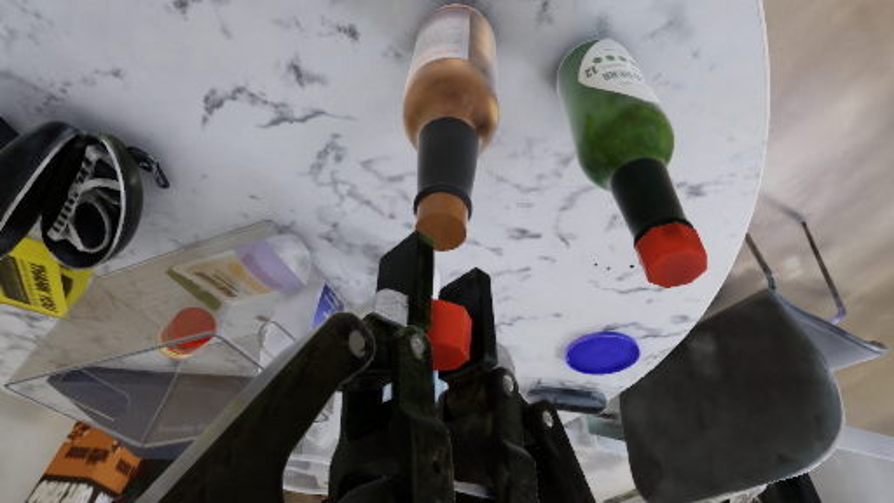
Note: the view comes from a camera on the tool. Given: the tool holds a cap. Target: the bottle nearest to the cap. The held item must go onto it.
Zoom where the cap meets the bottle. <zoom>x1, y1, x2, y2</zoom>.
<zoom>350, 150, 570, 370</zoom>
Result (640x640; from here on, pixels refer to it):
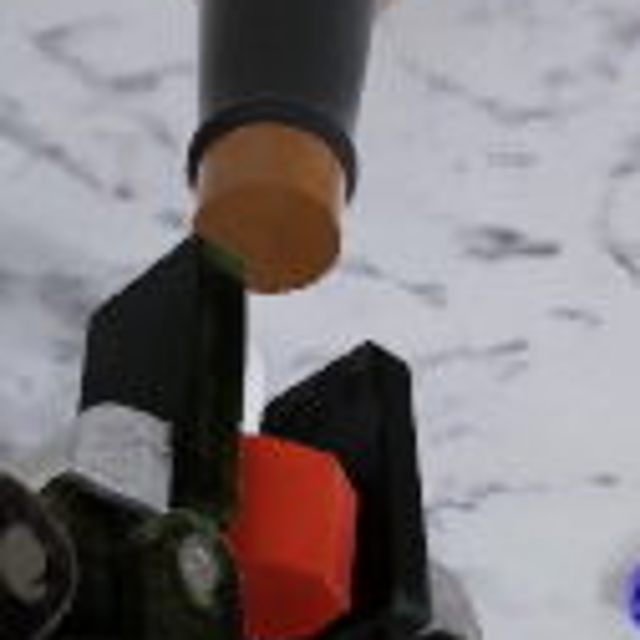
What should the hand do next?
Swing the cap's rear end 8° toward the camera, pivoting on its leading end. Move the cap 4.3 mm toward the camera. Then push it straight on.
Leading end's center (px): [249, 487]
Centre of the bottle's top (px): [266, 240]
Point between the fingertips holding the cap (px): [251, 335]
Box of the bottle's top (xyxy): [189, 181, 341, 294]
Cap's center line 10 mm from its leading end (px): [243, 568]
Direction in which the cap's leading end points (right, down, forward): [0.04, -0.80, 0.60]
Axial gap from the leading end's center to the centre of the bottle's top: 36.7 mm
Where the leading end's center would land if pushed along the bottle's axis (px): [266, 264]
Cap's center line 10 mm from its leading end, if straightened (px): [243, 561]
